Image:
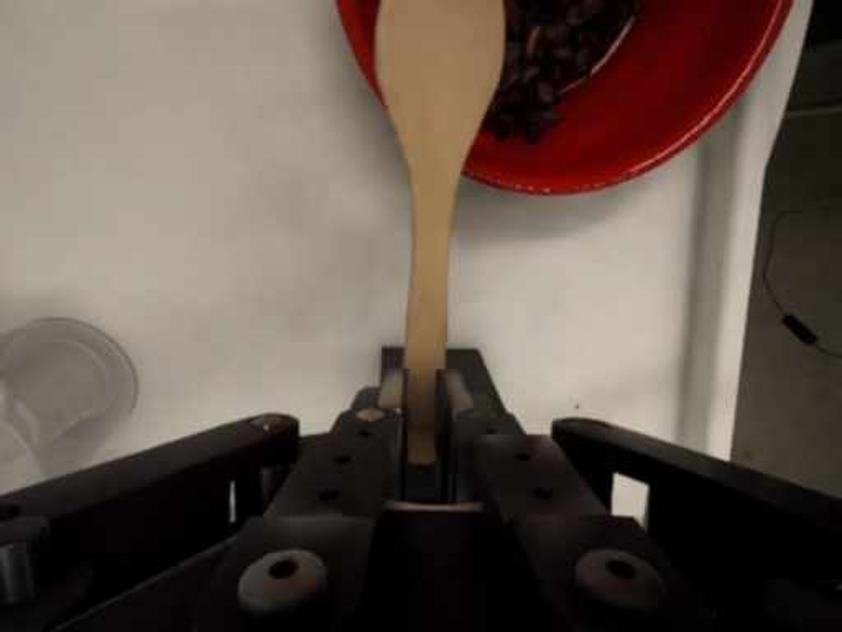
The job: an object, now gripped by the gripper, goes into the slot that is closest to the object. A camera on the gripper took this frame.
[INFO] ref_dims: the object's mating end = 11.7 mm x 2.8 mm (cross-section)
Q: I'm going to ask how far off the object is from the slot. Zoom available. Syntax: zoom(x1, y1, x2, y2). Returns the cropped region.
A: zoom(300, 320, 530, 550)
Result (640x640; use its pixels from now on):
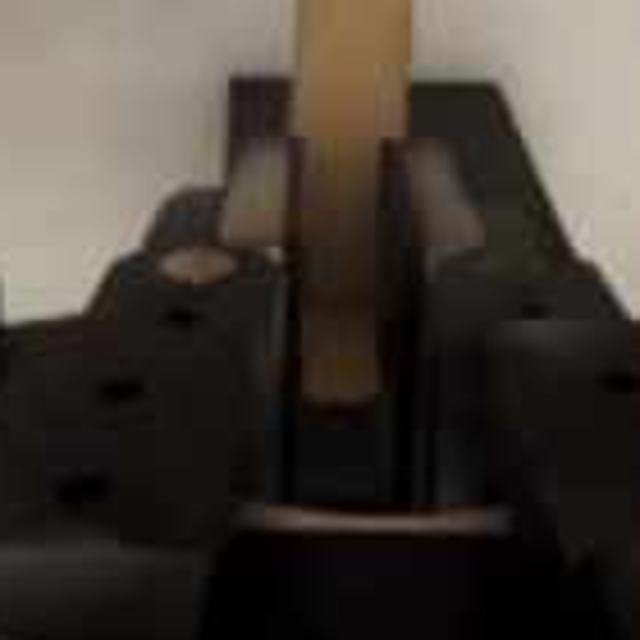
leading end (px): x=337, y=399
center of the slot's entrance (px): x=361, y=513
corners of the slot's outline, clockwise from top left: x=298, y=499, x=420, y=500, x=425, y=527, x=299, y=527
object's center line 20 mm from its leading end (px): x=345, y=230
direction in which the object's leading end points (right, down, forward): [-0.04, 0.95, 0.29]
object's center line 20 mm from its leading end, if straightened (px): x=347, y=232
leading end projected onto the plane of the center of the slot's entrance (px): x=332, y=482

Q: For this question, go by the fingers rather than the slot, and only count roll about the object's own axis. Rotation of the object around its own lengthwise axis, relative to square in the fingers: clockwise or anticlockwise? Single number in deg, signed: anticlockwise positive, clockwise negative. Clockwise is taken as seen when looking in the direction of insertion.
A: -1

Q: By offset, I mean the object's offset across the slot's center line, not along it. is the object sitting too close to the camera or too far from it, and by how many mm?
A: too far from the camera, 5 mm

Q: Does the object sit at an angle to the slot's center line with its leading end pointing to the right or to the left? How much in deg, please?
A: 1° right

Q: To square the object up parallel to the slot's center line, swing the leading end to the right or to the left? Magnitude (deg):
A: 1° left

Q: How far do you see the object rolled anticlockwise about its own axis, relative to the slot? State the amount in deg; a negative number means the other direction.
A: -4

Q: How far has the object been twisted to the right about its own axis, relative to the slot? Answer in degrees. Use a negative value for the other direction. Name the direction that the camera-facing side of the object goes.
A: -4
